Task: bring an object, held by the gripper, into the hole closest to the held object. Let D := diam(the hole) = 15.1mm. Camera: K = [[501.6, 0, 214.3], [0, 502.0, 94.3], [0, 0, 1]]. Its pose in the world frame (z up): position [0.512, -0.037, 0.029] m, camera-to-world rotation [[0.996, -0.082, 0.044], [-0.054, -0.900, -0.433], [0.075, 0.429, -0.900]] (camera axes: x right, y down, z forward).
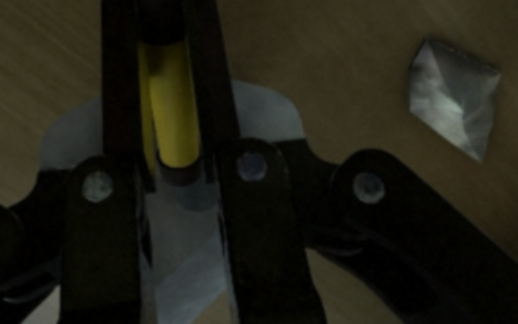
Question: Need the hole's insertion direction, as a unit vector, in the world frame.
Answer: [0.09, -0.90, -0.43]
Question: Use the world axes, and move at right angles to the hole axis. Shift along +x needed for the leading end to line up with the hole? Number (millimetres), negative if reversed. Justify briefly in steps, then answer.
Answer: Move right ≈ 3.6 mm, along [0.98, 0.15, -0.13]
Move farther from the camera ≈ -2.2 mm, along [-0.18, 0.41, -0.90]
x: 3.6 × 0.98 + -2.2 × -0.18 = 3.9 mm
Answer: 3.9
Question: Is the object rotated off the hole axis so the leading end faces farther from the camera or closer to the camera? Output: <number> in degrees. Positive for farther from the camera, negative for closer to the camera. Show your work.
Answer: Leading end at [182, 174]
50 mm back along its center line: [163, 30]
If it were straight, that would be at [147, 62]
The difference has a component of 30.4 px farther from the camera
At about 3.09 px/mm, that's 30.4 / 3.09 = 9.8 mm
Its back end leans asin(9.8 / 50) = 11° that way, so its leading end points closer to the camera
Answer: -11
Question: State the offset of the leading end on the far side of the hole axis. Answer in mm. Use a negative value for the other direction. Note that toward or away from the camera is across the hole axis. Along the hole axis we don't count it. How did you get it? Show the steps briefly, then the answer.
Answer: Leading end at [182, 174], hole at [199, 189]
Gap along the axis ≈ 7.2 mm
Pushed straight in, it lands at [186, 186]
Its miss has a component of 6.3 px farther from the camera
Scale that way ≈ 2.88 px/mm
Offset = 6.3 / 2.88 = 2.2 mm
Answer: 2.2
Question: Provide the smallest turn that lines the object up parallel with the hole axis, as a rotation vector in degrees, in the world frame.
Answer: [12, -1, 4]
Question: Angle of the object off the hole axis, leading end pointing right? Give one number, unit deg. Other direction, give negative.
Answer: -6
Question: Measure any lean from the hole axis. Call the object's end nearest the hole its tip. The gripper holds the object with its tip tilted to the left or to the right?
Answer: The tip is tilted to the left.
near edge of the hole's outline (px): [205, 210]
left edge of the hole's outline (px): [175, 196]
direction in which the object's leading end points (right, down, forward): [0.05, 0.78, 0.63]
